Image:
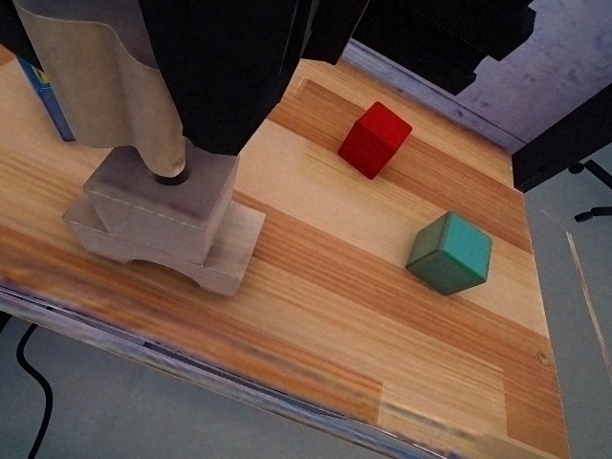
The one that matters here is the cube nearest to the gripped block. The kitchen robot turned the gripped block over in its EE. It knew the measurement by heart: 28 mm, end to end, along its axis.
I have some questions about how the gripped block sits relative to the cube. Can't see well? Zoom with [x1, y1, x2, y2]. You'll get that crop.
[0, 0, 330, 330]
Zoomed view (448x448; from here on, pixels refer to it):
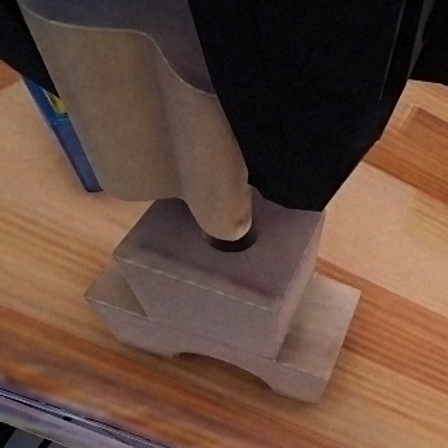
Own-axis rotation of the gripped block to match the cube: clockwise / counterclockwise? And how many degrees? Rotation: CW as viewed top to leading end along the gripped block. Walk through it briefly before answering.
Across its leading end, its midline runs from (132, 143) to (267, 199)
Matched to the cube, that would run from (132, 143) to (267, 199)
So it's rolled about 0°
=> 0°
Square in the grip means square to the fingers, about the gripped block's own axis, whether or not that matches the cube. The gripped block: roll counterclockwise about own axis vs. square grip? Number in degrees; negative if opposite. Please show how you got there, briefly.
Across its leading end, its midline runs from (132, 143) to (267, 199)
Square in the fingers, that would run from (133, 142) to (266, 200)
So it's rolled about 2° counterclockwise
=> 2
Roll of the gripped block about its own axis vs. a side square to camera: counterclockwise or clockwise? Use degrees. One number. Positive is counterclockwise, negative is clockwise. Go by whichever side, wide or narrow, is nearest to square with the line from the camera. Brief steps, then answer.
Across its leading end, its midline runs from (132, 143) to (267, 199)
Square to the camera, that would run from (121, 170) to (271, 174)
So it's rolled about 31° clockwise
=> -31
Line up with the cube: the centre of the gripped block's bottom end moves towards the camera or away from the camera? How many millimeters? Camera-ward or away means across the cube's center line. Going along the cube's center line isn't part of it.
Towards, 4.8 mm
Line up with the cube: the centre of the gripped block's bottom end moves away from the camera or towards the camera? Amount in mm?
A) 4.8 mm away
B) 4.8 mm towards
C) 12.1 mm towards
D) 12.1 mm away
B
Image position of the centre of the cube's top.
(232, 226)
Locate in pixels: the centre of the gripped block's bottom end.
(202, 172)
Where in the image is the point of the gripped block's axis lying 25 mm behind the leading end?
(181, 29)
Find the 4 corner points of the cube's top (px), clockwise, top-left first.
(192, 150), (328, 206), (277, 313), (106, 253)
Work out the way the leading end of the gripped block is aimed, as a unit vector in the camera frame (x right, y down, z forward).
[-0.35, 0.44, 0.83]
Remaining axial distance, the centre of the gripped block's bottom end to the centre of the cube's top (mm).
9.7 mm
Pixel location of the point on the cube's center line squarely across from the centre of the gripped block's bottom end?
(228, 192)
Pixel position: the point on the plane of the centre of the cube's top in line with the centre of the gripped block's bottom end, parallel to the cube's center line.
(208, 208)
